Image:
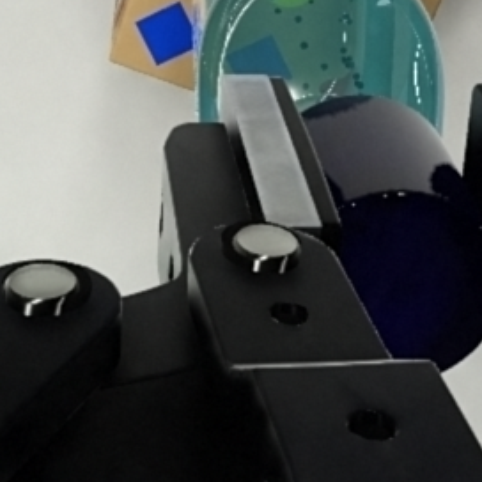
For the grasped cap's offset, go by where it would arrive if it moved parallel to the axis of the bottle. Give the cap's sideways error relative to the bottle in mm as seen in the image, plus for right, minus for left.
+2 mm
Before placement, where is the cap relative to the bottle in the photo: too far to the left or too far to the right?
It's too far to the right.
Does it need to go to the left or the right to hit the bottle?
left
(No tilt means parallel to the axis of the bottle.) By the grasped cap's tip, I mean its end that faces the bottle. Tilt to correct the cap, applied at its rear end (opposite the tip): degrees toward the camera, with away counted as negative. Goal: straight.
7°
